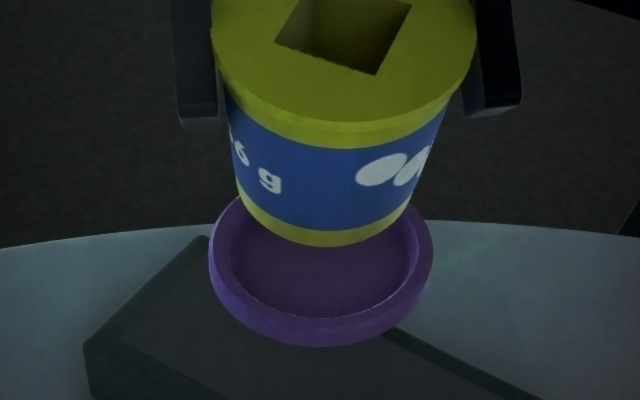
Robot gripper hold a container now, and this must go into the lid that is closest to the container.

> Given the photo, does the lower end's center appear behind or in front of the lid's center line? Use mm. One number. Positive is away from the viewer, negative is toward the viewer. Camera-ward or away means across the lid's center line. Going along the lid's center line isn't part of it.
-1
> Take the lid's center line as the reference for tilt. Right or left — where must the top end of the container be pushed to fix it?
It must be pushed to the left.
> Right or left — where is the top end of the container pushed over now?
It is pushed over to the right.
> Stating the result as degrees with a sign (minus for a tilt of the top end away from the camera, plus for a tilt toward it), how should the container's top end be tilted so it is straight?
-8.8°
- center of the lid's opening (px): [320, 242]
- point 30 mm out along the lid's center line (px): [325, 143]
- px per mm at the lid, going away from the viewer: 3.2
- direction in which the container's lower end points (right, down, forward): [-0.06, 0.60, 0.80]
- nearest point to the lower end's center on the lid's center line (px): [323, 175]
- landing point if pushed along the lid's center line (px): [322, 244]
